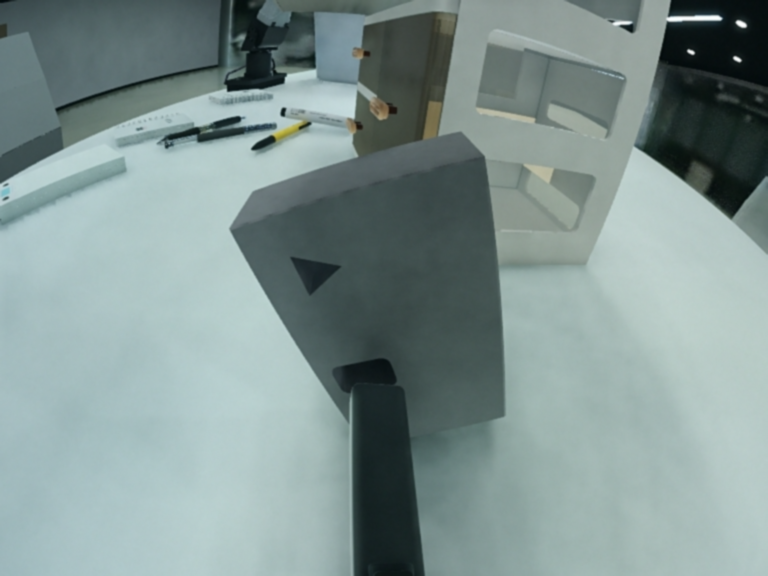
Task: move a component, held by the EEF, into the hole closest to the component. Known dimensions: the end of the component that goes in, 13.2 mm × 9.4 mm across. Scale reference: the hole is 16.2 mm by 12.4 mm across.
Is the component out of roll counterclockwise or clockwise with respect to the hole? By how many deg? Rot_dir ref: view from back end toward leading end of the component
23 degrees clockwise
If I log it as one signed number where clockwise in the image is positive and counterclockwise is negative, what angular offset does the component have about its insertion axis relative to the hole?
23°
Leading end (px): [376, 391]
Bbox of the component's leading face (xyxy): [350, 379, 403, 402]
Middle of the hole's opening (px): [364, 376]
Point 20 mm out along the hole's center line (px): [365, 442]
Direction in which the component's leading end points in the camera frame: [-0.05, -0.60, 0.80]
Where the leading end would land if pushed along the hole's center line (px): [375, 371]
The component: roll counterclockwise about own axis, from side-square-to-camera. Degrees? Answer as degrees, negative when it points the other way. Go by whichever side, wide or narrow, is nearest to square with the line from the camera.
-8
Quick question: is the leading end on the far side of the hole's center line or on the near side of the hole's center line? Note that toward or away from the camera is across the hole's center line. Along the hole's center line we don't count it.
Near side
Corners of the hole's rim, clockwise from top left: [328, 368], [387, 356], [399, 384], [344, 394]
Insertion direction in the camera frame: [-0.04, -0.62, 0.79]
